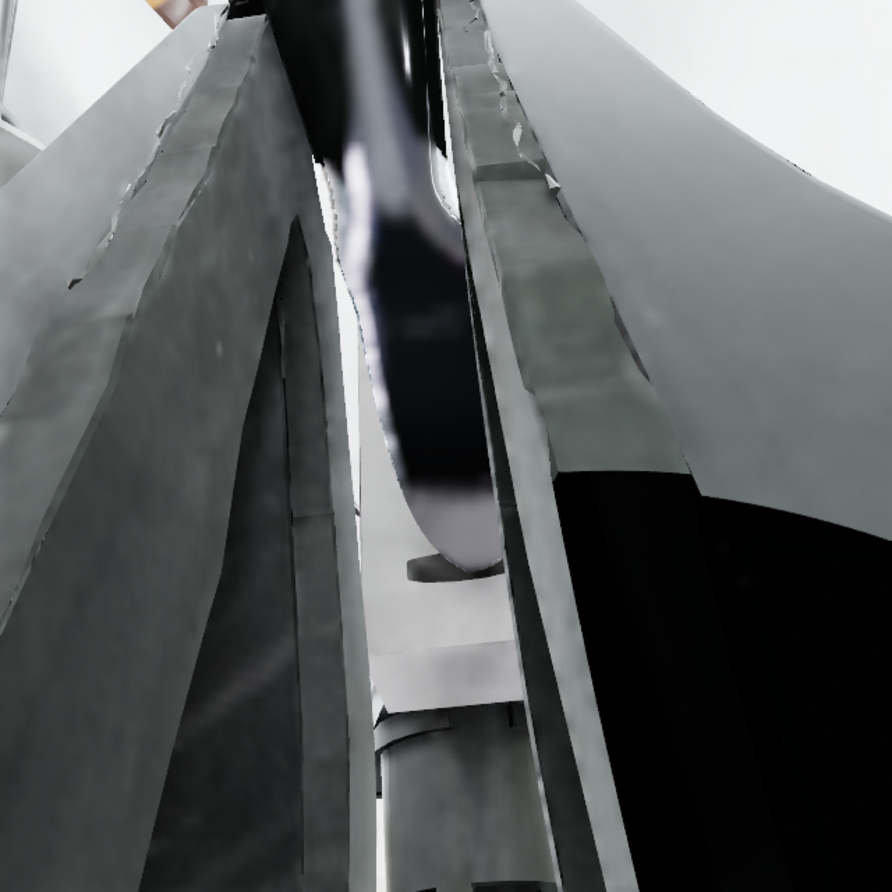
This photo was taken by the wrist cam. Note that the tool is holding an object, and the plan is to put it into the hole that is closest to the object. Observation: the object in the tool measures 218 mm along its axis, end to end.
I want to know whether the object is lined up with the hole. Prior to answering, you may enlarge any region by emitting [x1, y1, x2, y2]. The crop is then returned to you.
[280, 320, 650, 690]
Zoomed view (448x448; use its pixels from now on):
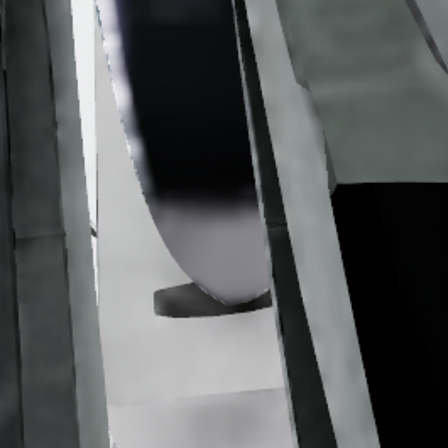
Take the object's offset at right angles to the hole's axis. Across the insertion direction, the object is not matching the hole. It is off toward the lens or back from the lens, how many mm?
Toward the lens, 1.6 mm.
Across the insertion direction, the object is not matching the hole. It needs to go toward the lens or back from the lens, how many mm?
Back from the lens, 1.6 mm.
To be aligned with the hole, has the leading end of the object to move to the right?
no
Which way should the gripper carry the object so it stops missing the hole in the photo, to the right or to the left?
It should carry it to the left.
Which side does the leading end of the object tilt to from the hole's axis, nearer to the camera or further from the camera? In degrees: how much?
11° further
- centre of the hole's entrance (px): (221, 296)
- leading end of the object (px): (237, 302)
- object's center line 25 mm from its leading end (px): (229, 253)
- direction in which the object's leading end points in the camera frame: [0.07, 0.39, 0.92]
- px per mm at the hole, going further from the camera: 5.7
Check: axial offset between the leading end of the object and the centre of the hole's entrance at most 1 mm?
yes
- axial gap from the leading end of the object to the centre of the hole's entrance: 0.2 mm
